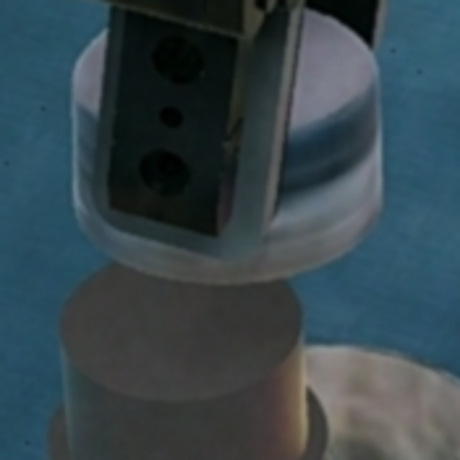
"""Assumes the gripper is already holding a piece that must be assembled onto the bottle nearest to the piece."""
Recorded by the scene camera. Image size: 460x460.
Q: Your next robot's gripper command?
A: Tilt the piece's upper end 6° toward the camera, pivoting on its bottom. Shift the piece 7.0 mm left and 5.4 mm toward the camera. Then push it straight on.
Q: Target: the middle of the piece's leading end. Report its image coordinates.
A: (228, 204)
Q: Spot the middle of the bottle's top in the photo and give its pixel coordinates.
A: (180, 321)
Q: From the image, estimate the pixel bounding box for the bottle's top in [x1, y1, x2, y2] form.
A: [59, 246, 301, 399]
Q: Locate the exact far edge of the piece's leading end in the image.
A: (223, 127)
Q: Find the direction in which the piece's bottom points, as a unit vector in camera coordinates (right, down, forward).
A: [0.02, 0.83, 0.56]
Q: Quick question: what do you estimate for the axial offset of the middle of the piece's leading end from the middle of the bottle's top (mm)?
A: 14.3 mm
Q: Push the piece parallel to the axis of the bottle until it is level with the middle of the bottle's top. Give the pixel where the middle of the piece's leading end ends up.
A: (233, 292)
